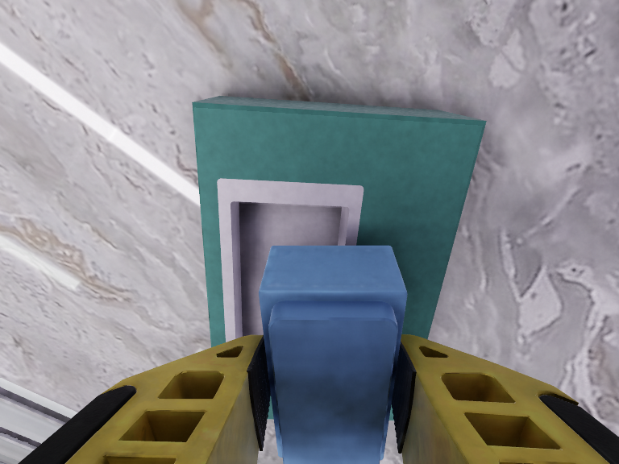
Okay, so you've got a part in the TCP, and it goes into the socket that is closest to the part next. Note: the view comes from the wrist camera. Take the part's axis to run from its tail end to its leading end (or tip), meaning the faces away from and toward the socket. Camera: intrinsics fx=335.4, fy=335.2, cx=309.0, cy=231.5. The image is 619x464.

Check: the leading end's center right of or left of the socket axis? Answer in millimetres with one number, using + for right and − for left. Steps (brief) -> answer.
Leading end at x=330, y=334, socket at x=286, y=298
Gap along the axis ≈ 12.5 mm
Pushed straight in, it lands at x=326, y=309
Its miss has a component of 39.6 px right
Scale that way ≈ 2.98 px/mm
Offset = 39.6 / 2.98 = 13.3 mm
Answer: 13.3
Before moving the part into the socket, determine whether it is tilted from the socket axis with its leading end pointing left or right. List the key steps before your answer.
Leading end at x=330, y=334
20 mm back along its center line: x=331, y=393
If it were straight, that would be at x=337, y=390
The difference has a component of 5.8 px left
At about 3.96 px/mm, that's 5.8 / 3.96 = 1.5 mm
Its tail end leans asin(1.5 / 20) = 4° that way, so its leading end points right
Answer: Right
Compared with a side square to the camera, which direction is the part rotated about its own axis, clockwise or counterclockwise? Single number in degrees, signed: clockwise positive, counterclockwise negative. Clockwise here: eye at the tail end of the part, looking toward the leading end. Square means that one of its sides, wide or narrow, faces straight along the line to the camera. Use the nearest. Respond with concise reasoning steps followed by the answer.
Across its leading end, its midline runs from x=278, y=334 to x=382, y=335
Square to the camera, that would run from x=278, y=334 to x=382, y=334
So it's rolled about 1° clockwise
Answer: 1
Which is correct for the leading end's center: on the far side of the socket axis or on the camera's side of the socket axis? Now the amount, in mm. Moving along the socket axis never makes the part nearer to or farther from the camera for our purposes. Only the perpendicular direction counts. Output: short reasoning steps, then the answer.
Leading end at x=330, y=334, socket at x=286, y=298
Gap along the axis ≈ 12.5 mm
Pushed straight in, it lands at x=326, y=309
Its miss has a component of 12.3 px away from the camera
Scale that way ≈ 2.43 px/mm
Offset = 12.3 / 2.43 = 5.1 mm
Answer: Far side, 5.1 mm
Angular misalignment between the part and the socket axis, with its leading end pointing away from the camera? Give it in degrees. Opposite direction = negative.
-4
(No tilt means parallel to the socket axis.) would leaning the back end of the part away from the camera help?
no
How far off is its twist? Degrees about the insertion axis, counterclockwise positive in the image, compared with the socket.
+5
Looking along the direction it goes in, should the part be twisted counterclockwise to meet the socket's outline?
No.
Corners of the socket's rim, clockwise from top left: x=230, y=201, x=349, y=206, x=329, y=373, x=236, y=371
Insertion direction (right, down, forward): [-0.03, -0.42, 0.91]
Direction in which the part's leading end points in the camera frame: [0.04, -0.48, 0.88]
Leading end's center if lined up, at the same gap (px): x=285, y=323
